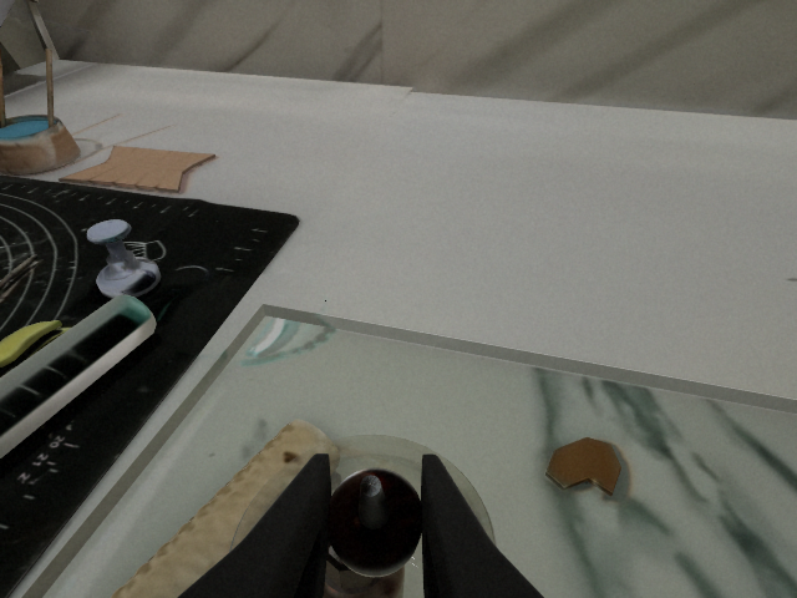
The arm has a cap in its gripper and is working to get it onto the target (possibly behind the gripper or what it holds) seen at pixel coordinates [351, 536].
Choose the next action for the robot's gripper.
Swing the cap's top 17 degrees to the far side, pivoting on its leading end. Move the cap 6 mm left. Then push it straight on.
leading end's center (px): (376, 527)
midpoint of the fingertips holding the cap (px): (376, 474)
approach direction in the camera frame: [-0.01, 0.77, 0.64]
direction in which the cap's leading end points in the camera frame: [-0.02, 0.55, 0.83]
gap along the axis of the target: 3 mm
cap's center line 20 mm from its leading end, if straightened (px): (374, 482)
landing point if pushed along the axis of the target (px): (376, 533)
